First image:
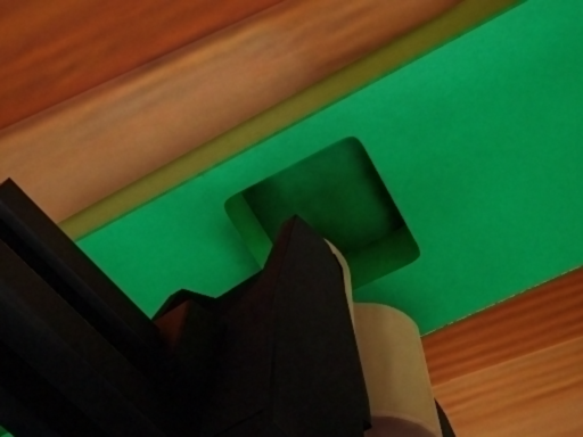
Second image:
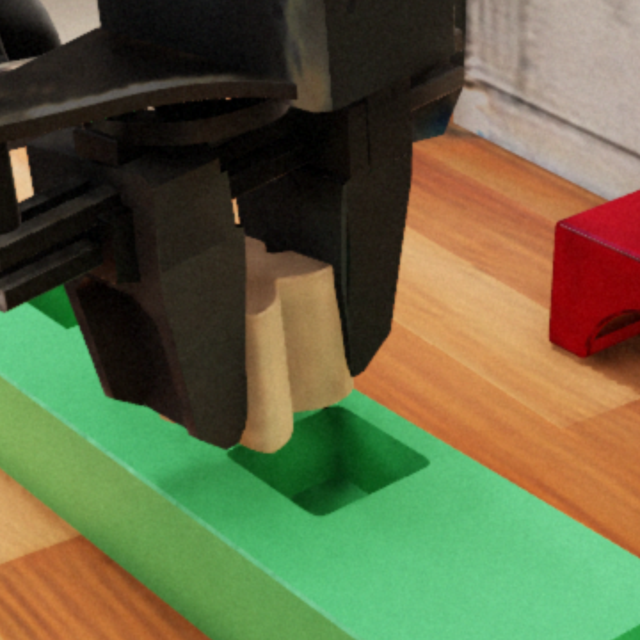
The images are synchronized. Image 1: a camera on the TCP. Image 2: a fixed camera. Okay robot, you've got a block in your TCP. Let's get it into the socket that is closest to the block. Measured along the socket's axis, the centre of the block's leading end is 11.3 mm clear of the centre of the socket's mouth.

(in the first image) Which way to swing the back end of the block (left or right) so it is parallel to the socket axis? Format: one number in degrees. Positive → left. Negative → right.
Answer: -1.4
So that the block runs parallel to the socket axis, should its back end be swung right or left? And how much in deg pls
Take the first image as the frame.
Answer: Right, 1.4 degrees
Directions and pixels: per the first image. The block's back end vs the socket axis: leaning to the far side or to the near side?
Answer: Far side
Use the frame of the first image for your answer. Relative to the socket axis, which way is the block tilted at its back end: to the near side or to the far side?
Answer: Far side
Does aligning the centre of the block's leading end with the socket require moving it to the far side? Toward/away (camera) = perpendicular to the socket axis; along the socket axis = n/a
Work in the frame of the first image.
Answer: No
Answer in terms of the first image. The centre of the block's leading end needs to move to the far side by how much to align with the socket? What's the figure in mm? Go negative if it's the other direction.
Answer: -12
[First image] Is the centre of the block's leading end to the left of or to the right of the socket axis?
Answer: Left
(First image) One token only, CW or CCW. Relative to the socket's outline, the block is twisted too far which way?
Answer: CCW
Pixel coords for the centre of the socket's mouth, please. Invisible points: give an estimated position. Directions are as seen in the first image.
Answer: (323, 230)
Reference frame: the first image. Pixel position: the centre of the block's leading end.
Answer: (315, 323)
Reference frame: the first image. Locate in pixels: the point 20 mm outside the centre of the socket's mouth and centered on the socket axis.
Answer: (327, 286)
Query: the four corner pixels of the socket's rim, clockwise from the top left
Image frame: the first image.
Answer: (219, 202), (357, 130), (424, 257), (293, 318)
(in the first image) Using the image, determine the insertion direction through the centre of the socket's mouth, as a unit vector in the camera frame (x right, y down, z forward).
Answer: [0.02, -0.39, 0.92]
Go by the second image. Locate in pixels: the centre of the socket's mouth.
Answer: (328, 458)
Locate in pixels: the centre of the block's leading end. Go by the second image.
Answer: (258, 404)
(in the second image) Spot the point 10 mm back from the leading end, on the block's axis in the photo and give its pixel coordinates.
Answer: (251, 352)
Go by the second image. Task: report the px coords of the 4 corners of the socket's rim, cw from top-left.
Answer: (221, 453), (338, 403), (436, 463), (317, 519)
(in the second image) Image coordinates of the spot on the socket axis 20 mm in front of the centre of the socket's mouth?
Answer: (327, 356)
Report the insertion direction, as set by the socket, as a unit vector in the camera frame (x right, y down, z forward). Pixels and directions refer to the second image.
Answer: [0.03, 0.86, 0.50]
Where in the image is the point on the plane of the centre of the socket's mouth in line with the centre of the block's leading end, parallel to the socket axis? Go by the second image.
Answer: (259, 461)
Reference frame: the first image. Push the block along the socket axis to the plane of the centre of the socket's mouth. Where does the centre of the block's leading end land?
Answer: (314, 289)
